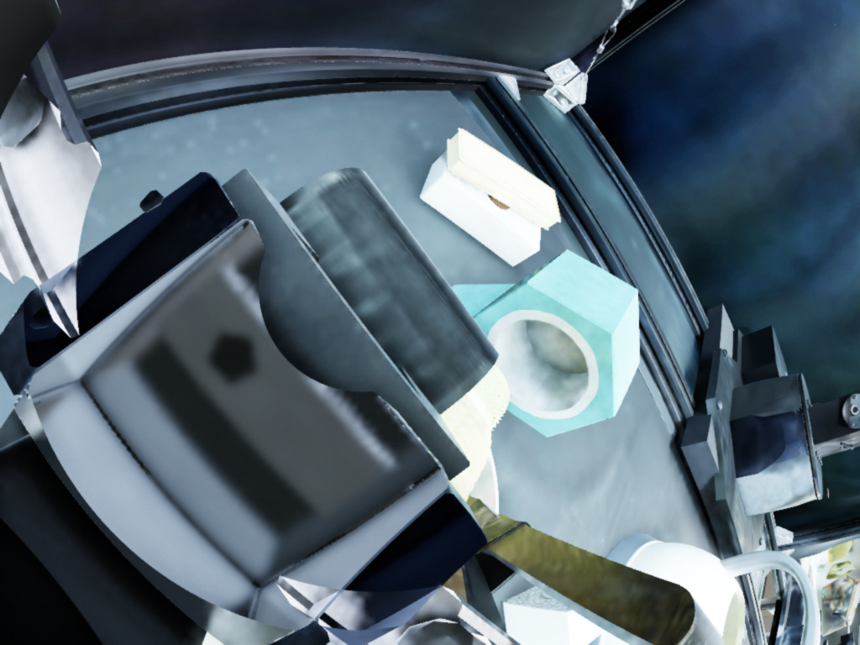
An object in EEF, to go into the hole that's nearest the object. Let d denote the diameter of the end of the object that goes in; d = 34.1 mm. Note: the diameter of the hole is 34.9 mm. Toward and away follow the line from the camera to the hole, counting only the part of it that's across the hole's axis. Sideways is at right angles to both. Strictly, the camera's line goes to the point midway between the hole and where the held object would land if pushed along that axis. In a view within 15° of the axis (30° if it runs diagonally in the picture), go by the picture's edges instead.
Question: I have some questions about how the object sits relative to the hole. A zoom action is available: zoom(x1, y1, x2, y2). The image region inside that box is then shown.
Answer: zoom(410, 240, 640, 470)
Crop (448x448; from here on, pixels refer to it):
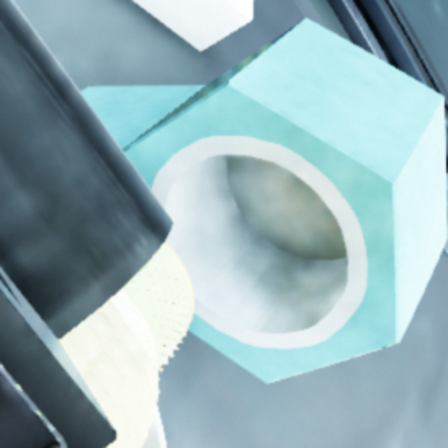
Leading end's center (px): (121, 282)
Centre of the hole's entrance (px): (251, 248)
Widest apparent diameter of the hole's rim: 202 px
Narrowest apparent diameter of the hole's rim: 158 px
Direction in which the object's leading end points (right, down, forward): [0.54, -0.42, 0.73]
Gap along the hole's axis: 22 mm
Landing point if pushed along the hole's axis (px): (189, 216)
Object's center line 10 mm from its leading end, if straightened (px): (84, 318)

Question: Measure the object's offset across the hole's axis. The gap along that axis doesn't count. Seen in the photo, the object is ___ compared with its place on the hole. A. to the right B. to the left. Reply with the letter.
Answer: B

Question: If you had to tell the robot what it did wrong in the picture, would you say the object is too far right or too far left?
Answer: I'd say it's too far left.

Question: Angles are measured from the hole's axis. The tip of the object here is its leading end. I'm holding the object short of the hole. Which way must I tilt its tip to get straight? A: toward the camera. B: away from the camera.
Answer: A

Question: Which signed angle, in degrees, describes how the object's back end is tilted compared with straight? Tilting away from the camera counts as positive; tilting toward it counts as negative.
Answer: -3.3°

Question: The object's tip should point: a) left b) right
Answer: b

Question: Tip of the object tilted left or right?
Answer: Left
